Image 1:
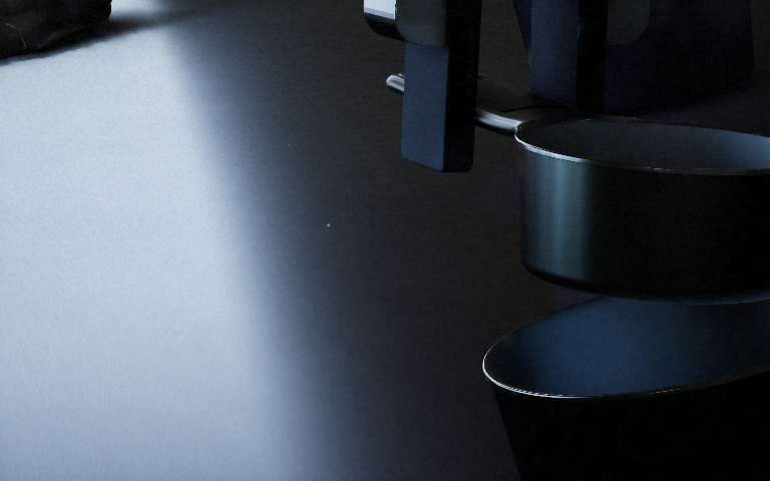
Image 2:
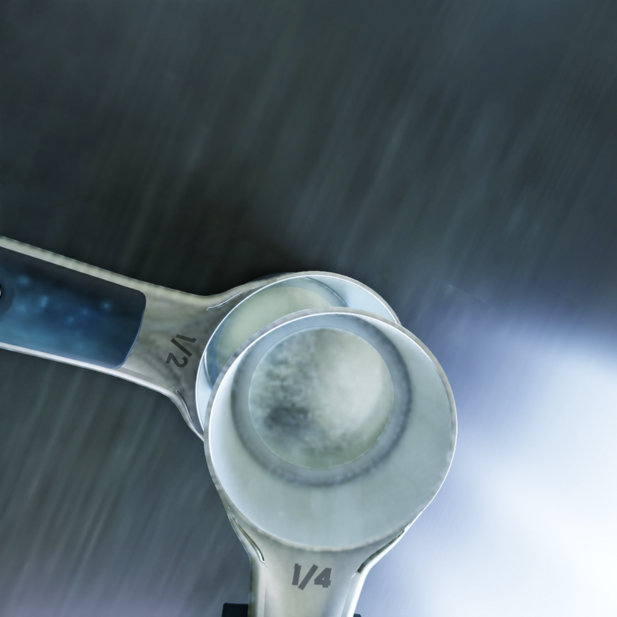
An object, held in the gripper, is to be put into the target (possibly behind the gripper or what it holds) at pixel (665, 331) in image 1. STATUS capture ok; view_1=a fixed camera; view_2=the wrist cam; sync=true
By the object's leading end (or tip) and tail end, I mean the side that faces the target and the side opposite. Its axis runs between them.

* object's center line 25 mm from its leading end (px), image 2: [332, 433]
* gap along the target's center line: 11 mm
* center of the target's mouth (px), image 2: [310, 385]
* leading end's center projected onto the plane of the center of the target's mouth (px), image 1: [668, 331]
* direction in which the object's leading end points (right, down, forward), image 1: [-0.05, 0.98, 0.19]
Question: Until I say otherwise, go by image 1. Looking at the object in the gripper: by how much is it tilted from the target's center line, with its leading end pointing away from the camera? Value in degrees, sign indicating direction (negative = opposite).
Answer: -3
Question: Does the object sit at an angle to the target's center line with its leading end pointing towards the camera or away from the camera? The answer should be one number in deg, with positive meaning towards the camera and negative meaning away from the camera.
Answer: 3
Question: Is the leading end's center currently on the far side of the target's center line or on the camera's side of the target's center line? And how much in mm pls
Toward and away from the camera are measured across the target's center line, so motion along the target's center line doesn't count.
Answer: 0 mm
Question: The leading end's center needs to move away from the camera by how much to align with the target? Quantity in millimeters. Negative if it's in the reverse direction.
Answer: 0
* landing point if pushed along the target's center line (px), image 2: [310, 383]
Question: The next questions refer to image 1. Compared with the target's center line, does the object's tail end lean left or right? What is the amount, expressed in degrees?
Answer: right, 14°
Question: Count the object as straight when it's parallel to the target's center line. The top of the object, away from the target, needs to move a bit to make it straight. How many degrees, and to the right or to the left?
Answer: 14° to the left
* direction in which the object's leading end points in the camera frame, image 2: [-0.07, -0.10, 0.99]
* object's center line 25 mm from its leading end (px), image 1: [668, 147]
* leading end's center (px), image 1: [658, 275]
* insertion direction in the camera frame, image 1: [0.19, 0.95, 0.23]
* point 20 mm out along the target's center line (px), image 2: [332, 412]
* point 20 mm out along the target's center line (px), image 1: [648, 233]
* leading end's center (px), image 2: [321, 398]
